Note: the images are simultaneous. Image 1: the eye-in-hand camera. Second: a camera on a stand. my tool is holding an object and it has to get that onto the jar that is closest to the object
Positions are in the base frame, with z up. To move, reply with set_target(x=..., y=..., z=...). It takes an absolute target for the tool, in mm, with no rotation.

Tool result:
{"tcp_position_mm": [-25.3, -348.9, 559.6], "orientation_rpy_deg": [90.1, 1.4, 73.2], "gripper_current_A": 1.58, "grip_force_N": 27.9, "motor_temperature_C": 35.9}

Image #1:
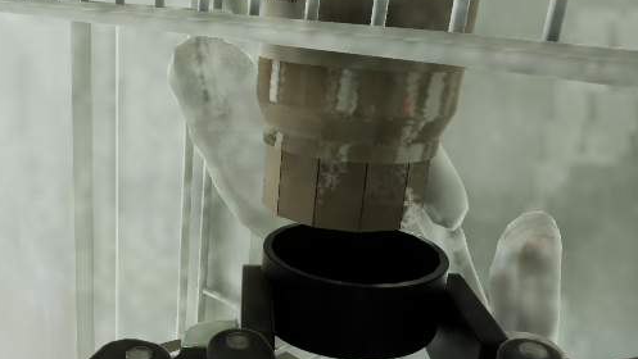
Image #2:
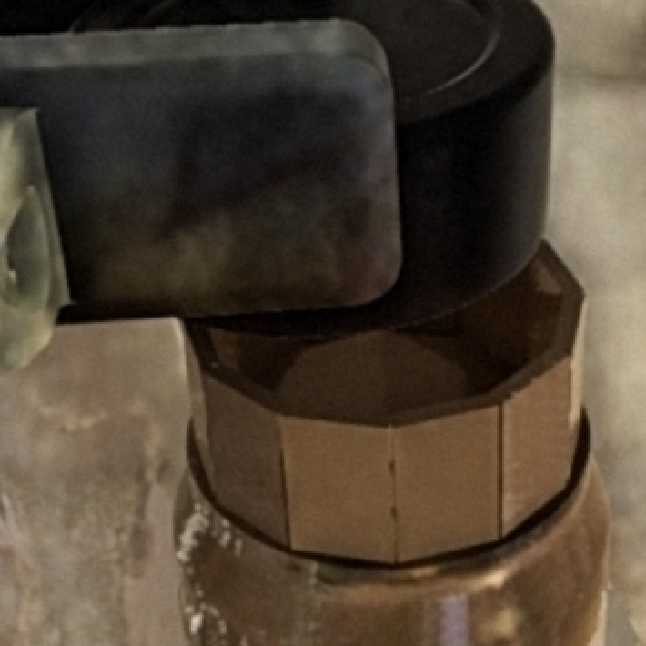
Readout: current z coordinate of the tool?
559.6 mm

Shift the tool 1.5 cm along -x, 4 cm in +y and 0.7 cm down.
set_target(x=-40.3, y=-308.9, z=552.6)
